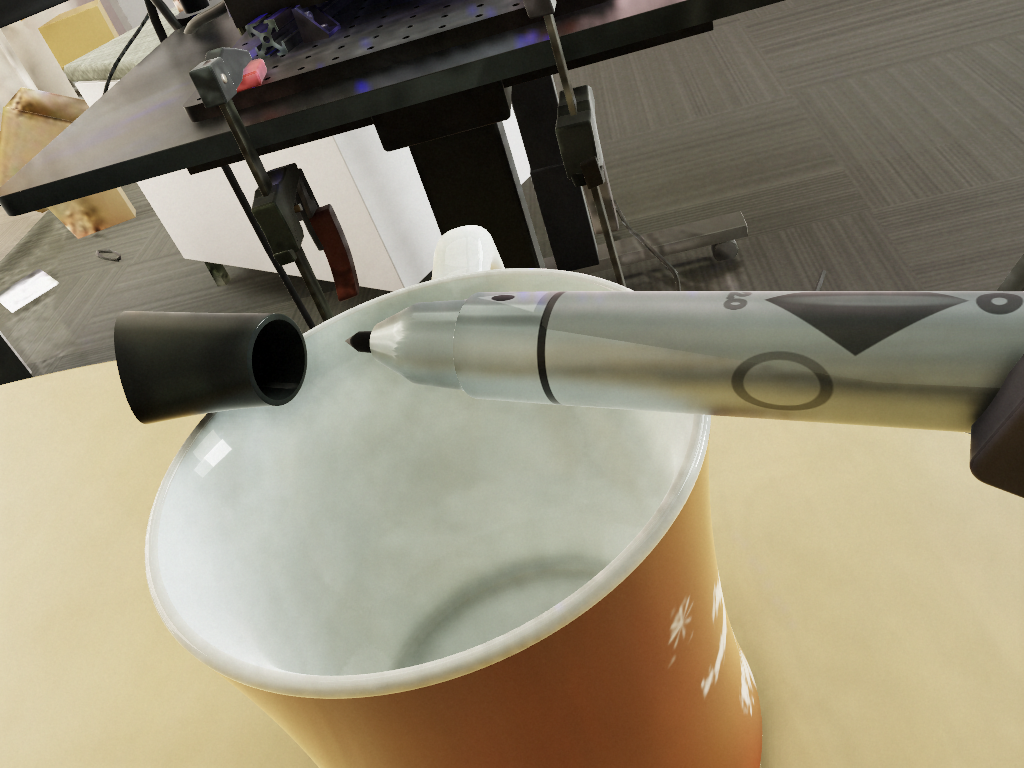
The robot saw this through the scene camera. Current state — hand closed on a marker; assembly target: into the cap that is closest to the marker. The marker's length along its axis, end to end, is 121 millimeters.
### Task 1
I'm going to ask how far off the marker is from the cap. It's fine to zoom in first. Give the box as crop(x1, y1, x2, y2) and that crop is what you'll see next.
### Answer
crop(80, 110, 540, 570)
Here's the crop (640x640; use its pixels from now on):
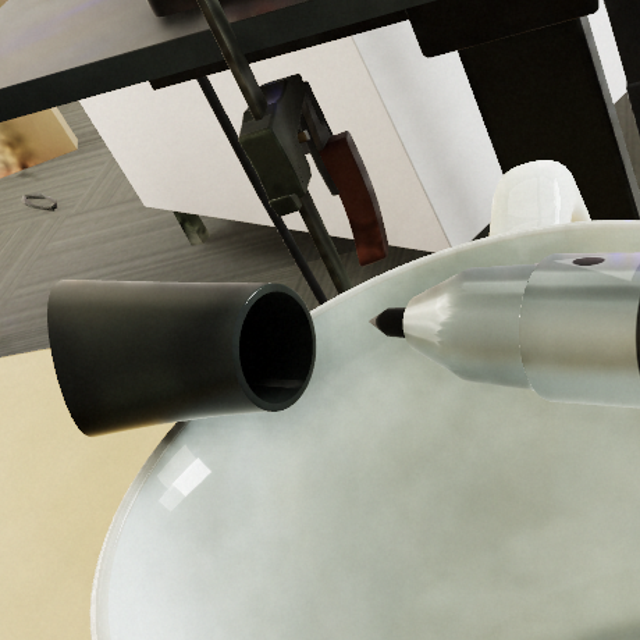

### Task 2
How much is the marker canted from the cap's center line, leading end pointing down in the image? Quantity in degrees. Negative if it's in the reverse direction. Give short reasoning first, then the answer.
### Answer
Leading end at x=368, y=321
30 mm back along its center line: x=609, y=329
If it were straight, that would be at x=616, y=324
The difference has a component of 5.4 px down in the image
At about 10.07 px/mm, that's 5.4 / 10.07 = 0.5 mm
Its tail end leans asin(0.5 / 30) = 1° that way, so its leading end points up in the image
=> -1

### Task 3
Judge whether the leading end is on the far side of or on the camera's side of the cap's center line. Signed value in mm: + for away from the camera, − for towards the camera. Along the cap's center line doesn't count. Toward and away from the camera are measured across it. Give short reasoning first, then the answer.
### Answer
Leading end at x=368, y=321, cap at x=277, y=347
Gap along the axis ≈ 20.1 mm
Pushed straight in, it lands at x=226, y=319
Its miss has a component of 50.7 px towards the camera
Scale that way ≈ 5.65 px/mm
Offset = 50.7 / 5.65 = 9.0 mm
=> -9.0

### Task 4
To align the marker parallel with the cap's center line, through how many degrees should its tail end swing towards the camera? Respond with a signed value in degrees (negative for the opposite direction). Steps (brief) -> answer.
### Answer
If it were straight, the marker would be seen about 54° from end-on
It's seen about 51° from end-on
Its tail end leans 54 - 51 = 3° towards the camera, so its leading end points away from the camera
=> -3
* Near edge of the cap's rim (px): x=237, y=347
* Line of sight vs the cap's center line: 50°
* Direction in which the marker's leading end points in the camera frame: [-0.89, -0.05, 0.46]
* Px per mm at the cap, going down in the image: 8.0
